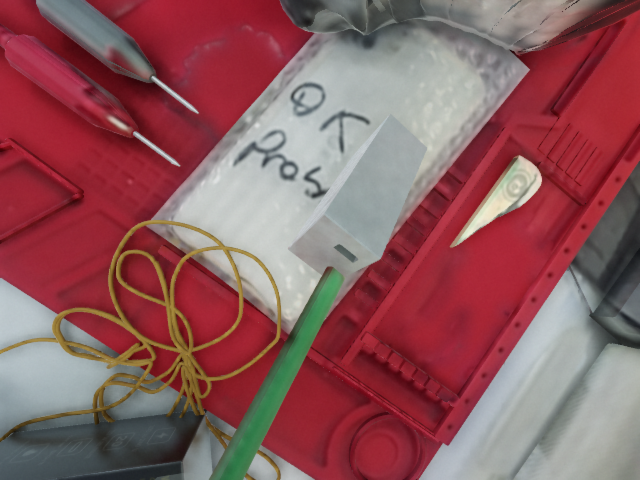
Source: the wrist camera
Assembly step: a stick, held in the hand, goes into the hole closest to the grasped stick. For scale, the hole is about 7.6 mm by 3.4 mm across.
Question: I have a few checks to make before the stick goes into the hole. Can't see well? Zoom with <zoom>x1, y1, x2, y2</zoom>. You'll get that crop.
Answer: <zoom>260, 220, 400, 360</zoom>
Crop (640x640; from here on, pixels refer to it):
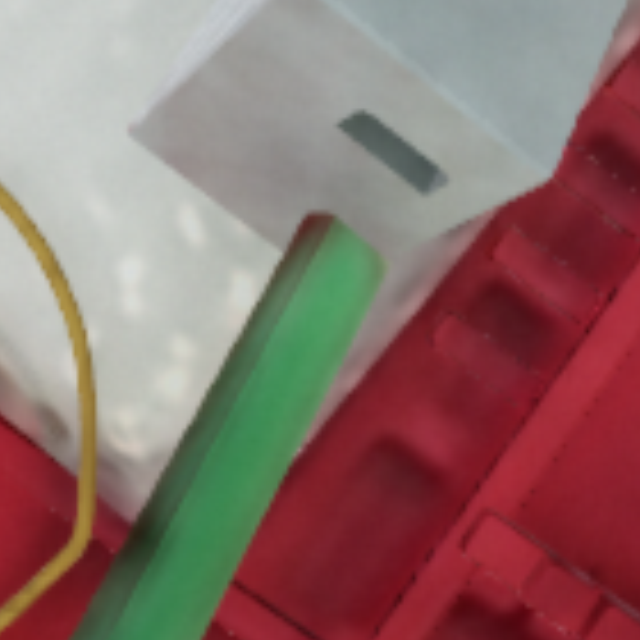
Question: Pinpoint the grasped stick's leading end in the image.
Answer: (360, 232)
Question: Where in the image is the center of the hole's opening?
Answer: (394, 152)
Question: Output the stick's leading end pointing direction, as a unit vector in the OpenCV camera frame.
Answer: [0.44, -0.68, 0.58]
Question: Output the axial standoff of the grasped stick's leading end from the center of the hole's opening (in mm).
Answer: 2.9
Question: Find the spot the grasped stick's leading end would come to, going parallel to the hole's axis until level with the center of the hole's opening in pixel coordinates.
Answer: (377, 200)
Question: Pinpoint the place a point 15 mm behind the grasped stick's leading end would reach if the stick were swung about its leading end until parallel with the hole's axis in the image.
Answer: (260, 424)
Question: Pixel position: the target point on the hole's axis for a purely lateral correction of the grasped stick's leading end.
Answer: (377, 185)
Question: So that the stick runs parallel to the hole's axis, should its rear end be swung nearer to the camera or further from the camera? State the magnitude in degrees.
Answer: 1° further
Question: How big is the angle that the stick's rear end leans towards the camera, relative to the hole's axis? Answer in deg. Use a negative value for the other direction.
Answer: 1
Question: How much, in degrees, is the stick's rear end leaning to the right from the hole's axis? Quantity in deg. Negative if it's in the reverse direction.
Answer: 0
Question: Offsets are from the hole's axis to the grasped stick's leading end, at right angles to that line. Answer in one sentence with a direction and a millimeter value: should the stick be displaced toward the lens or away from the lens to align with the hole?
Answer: It should be displaced 6.0 mm toward the lens.
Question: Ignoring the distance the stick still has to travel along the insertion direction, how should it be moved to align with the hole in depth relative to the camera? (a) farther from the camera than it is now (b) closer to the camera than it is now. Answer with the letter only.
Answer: b
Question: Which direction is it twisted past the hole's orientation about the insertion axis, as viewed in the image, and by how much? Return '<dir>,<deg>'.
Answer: clockwise,25
